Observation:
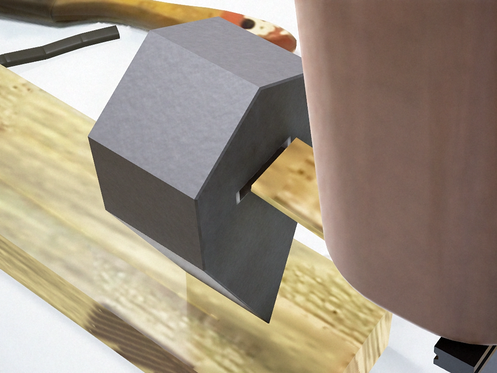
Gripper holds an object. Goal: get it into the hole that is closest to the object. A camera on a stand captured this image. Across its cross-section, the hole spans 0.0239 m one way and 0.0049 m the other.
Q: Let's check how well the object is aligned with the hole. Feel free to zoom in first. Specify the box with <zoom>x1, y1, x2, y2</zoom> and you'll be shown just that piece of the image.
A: <zoom>190, 90, 340, 240</zoom>
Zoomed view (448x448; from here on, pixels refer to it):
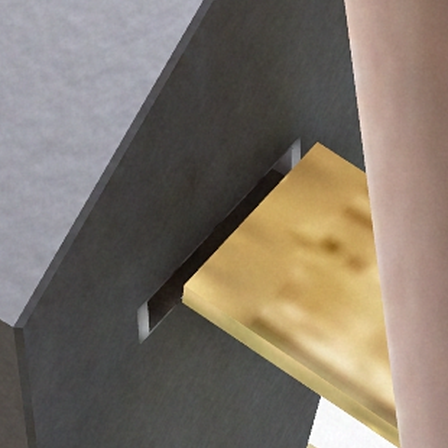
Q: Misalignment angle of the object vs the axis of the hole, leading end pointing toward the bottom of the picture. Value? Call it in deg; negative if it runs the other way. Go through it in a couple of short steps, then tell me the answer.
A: Leading end at [250, 221]
10 mm back along its center line: [333, 275]
If it were straight, that would be at [334, 267]
The difference has a component of 7.6 px toward the bottom of the picture
At about 10.32 px/mm, that's 7.6 / 10.32 = 0.7 mm
Its tail end leans asin(0.7 / 10) = 4° that way, so its leading end points toward the top of the picture
Answer: -4
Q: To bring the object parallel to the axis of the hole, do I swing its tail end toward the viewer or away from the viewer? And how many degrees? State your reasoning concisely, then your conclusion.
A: Leading end at [250, 221]
10 mm back along its center line: [333, 275]
If it were straight, that would be at [334, 267]
The difference has a component of 3.8 px away from the viewer
At about 3.62 px/mm, that's 3.8 / 3.62 = 1.0 mm
Its tail end leans asin(1.0 / 10) = 6° that way, so its leading end points toward the viewer
Answer: toward, 6°
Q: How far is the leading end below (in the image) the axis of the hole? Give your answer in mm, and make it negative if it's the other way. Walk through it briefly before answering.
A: Leading end at [250, 221], hole at [221, 238]
Gap along the axis ≈ 2.2 mm
Pushed straight in, it lands at [232, 210]
Its miss has a component of 29.8 px toward the top of the picture
Scale that way ≈ 10.15 px/mm
Offset = 29.8 / 10.15 = 2.9 mm
Answer: -2.9
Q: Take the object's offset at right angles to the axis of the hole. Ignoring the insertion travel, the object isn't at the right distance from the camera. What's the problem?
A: It's too close to the camera.
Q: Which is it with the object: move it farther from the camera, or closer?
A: Move it farther from the camera, 1.0 mm.
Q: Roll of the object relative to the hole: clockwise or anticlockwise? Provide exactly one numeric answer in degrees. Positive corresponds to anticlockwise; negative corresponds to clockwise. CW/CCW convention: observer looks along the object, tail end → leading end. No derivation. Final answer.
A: 1
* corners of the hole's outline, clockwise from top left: [291, 147], [291, 179], [149, 332], [147, 301]
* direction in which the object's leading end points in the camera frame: [-0.79, -0.53, 0.29]
